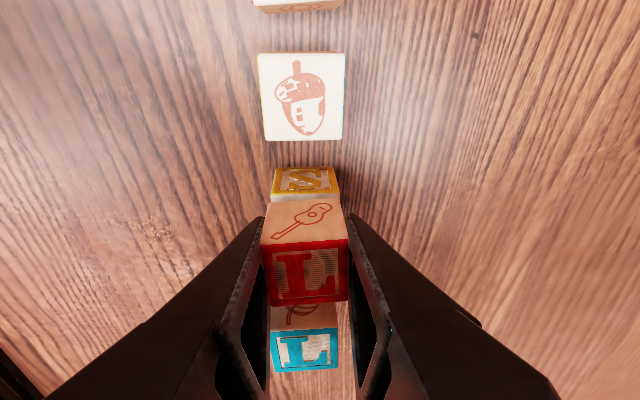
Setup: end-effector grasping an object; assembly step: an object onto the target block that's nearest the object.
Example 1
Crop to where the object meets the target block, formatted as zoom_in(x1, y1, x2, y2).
zoom_in(240, 130, 400, 290)
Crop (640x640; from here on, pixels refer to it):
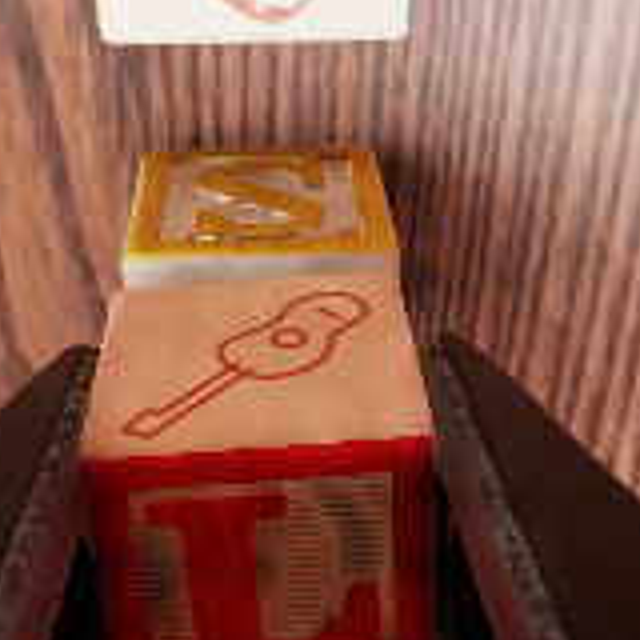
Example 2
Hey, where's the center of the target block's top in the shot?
[265, 371]
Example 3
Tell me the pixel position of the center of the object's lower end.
[264, 393]
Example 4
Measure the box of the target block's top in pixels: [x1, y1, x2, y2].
[118, 249, 402, 481]
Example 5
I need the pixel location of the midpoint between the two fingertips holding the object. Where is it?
[260, 400]
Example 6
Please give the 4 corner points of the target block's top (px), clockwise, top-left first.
[118, 257], [402, 249], [394, 472], [141, 481]
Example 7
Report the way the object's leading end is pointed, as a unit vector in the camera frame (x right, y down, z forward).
[-0.06, -0.47, 0.88]
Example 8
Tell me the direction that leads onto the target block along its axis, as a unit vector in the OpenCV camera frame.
[-0.06, -0.49, 0.87]
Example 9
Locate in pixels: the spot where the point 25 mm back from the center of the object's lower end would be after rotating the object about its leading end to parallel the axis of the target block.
[267, 550]
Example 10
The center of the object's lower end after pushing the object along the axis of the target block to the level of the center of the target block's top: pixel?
[263, 383]
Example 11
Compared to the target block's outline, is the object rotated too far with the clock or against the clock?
against
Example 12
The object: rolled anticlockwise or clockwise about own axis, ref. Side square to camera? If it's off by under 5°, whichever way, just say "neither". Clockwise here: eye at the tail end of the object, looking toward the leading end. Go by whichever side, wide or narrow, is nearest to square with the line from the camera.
neither
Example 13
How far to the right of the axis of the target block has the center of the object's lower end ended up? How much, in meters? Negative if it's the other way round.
-0.0002
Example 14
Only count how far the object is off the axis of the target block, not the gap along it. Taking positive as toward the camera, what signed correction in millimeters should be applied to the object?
+1.6 mm
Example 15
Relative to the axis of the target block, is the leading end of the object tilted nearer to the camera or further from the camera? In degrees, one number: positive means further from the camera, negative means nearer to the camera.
1
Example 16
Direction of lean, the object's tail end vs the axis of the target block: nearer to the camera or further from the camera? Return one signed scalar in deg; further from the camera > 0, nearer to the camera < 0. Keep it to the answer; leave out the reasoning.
-1
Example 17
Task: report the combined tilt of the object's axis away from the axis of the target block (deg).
1°
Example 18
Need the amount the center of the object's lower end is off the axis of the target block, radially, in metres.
0.0016 m
